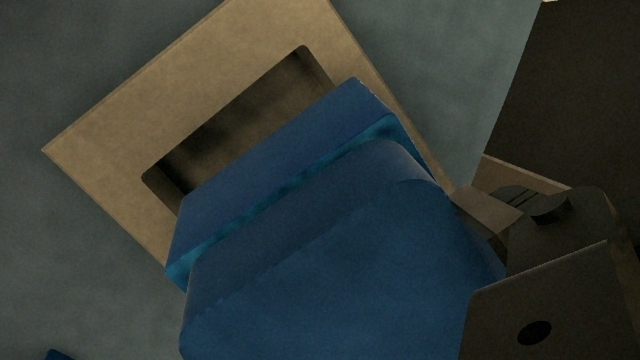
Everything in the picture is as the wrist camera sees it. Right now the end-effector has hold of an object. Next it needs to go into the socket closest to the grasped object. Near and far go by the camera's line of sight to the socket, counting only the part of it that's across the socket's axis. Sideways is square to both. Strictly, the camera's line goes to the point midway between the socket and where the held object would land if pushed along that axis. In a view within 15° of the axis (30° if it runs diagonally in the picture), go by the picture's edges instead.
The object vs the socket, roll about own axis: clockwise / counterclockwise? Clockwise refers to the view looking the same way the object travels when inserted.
clockwise
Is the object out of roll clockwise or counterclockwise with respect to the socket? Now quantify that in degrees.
2° clockwise
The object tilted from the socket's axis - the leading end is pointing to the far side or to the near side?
near side
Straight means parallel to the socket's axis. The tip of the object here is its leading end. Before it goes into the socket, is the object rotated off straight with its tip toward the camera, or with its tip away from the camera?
It's rotated with its tip toward the camera.
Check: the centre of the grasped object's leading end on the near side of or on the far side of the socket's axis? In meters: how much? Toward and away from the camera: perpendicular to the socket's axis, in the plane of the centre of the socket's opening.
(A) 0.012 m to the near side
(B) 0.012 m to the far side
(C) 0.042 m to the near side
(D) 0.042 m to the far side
B
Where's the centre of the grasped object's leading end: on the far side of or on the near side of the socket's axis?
far side
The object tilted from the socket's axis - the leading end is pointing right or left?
right
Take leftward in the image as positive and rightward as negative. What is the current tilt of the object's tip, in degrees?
-7°
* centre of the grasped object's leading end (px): (325, 214)
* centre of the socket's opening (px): (286, 187)
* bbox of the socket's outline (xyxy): [136, 42, 415, 313]
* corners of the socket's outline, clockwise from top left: (136, 176), (303, 42), (415, 196), (271, 313)
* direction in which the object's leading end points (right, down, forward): [-0.15, -0.40, 0.90]
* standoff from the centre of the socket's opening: 0.008 m
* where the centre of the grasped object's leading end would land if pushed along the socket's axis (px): (319, 207)
